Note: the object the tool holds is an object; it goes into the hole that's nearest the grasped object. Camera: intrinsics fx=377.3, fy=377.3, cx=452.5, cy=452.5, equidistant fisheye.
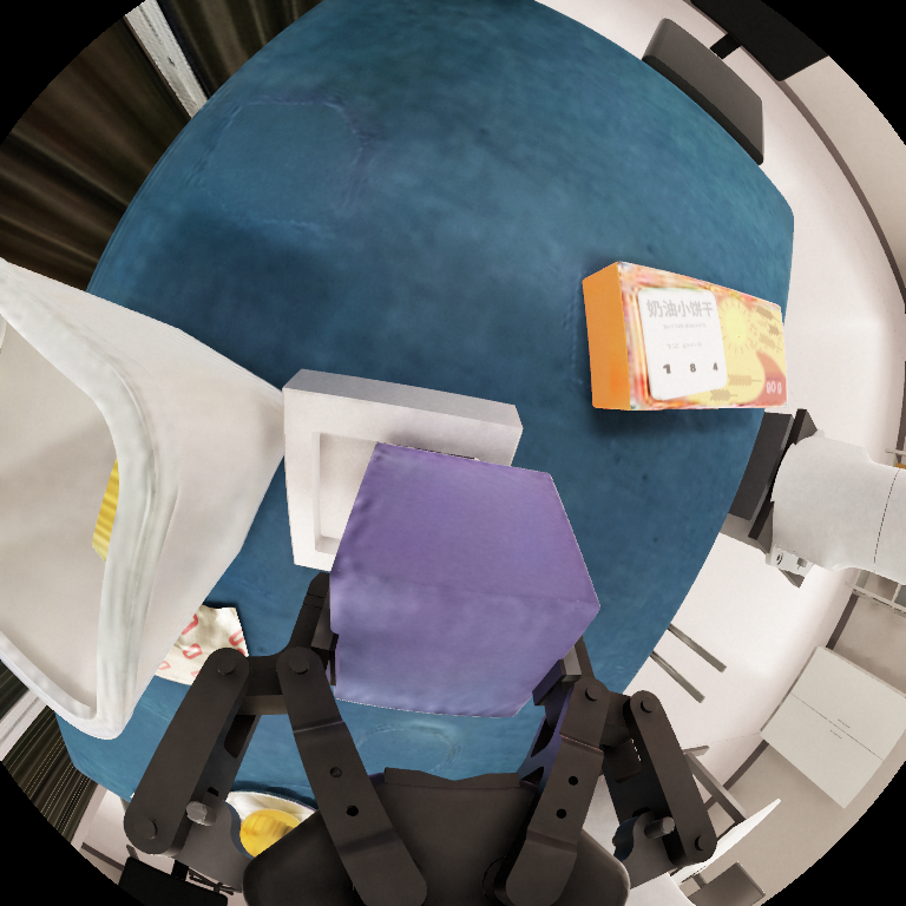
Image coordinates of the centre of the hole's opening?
(386, 512)

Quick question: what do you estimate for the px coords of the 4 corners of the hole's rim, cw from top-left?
(311, 430), (480, 459), (447, 572), (315, 551)

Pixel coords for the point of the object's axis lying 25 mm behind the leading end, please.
(447, 569)

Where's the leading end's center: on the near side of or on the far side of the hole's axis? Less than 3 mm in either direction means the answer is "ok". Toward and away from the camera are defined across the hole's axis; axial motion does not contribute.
Near side

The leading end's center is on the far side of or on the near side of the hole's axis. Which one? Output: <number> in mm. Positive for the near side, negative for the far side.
+5

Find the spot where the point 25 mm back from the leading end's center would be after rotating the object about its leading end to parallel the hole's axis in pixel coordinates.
(447, 572)

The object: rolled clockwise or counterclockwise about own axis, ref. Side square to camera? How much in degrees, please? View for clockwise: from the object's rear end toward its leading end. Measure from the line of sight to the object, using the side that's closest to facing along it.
11° clockwise

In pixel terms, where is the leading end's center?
(448, 528)

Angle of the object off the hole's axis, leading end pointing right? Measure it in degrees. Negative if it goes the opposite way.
+1

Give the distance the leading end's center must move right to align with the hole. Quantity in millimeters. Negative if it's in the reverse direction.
-28

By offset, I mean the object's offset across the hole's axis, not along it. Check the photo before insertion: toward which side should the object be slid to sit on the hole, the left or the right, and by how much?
The left, 28 mm

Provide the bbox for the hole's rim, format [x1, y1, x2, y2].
[311, 430, 480, 572]

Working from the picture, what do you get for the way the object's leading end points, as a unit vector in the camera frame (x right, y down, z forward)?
[0.00, -0.47, 0.88]

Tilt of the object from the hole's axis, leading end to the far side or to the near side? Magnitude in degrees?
4° to the far side
